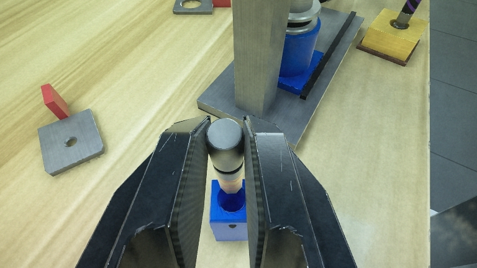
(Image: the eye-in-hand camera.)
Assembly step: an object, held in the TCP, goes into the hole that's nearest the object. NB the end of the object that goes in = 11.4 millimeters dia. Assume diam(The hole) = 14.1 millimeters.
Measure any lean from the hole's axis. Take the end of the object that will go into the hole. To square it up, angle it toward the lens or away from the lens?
Toward the lens
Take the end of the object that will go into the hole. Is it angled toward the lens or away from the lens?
Away from the lens
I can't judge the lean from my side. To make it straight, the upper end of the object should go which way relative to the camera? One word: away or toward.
away
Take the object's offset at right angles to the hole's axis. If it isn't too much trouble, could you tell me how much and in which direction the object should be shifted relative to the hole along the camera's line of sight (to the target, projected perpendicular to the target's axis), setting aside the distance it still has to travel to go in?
7.0 mm toward the camera
